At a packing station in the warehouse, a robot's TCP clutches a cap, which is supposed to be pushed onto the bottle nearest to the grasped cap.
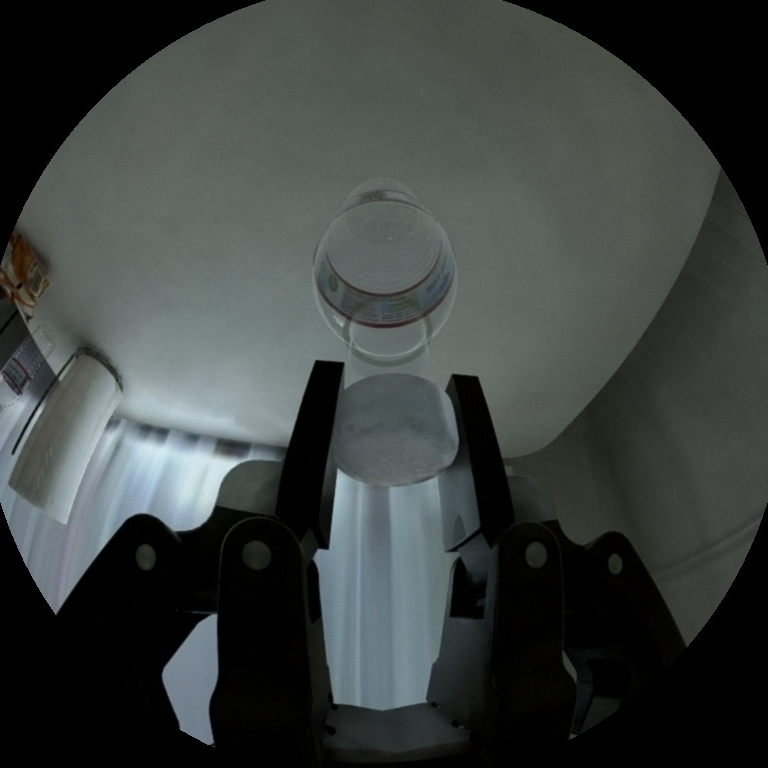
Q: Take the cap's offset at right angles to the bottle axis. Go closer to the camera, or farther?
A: Closer.

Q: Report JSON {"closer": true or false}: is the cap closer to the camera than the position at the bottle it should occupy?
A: {"closer": false}

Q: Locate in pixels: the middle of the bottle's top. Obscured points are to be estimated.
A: (388, 355)

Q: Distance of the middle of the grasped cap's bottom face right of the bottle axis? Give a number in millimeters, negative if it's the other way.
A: 0.3

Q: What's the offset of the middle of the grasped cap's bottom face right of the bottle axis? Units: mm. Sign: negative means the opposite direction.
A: 0.3

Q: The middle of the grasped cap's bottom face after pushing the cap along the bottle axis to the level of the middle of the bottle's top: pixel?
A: (390, 360)

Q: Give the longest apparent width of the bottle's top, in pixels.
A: 80 px

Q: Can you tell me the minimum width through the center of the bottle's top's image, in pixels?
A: 60 px

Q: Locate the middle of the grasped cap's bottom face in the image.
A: (393, 418)

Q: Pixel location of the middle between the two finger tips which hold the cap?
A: (392, 393)

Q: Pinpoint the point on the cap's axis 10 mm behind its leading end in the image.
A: (393, 453)

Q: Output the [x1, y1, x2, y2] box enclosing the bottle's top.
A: [348, 322, 428, 383]

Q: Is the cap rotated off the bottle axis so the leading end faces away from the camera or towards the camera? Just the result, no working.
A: away

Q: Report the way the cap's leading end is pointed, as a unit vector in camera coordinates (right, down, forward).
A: [0.00, -0.67, 0.74]

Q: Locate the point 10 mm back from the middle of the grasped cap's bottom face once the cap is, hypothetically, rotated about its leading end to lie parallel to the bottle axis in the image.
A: (394, 455)
